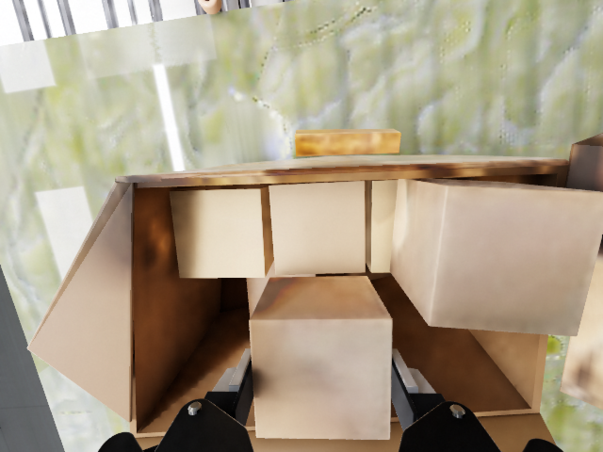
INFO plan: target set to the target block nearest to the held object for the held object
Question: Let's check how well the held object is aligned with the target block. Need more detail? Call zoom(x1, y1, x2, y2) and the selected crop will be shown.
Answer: zoom(210, 140, 470, 400)
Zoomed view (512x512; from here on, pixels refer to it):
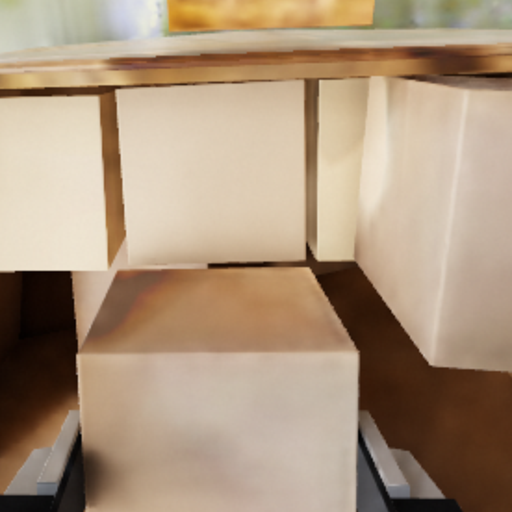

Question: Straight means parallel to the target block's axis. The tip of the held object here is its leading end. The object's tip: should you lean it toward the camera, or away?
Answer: toward

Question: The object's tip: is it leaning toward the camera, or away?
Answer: away

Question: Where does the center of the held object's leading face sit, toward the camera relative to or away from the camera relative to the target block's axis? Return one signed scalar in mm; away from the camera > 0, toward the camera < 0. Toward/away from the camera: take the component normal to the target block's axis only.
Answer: -6.6

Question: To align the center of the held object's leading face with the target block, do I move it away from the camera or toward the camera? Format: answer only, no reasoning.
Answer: Away

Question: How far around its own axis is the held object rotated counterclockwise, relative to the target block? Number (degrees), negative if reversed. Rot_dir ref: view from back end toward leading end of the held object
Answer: -1

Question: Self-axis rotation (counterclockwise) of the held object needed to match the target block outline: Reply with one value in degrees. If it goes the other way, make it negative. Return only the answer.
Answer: +1

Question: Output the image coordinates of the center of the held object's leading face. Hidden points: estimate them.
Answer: (214, 353)

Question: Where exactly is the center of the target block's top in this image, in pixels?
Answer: (140, 292)

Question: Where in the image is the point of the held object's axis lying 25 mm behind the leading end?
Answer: (215, 398)

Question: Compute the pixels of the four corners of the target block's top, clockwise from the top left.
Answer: (66, 230), (207, 227), (211, 351), (77, 352)

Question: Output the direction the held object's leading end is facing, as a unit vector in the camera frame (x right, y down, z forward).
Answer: [0.04, -0.15, 0.99]

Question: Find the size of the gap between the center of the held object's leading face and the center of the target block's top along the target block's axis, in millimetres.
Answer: 50.4 mm

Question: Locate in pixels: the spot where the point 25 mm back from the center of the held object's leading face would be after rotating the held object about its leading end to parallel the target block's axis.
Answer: (214, 402)

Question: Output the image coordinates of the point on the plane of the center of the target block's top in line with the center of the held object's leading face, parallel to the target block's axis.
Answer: (213, 289)
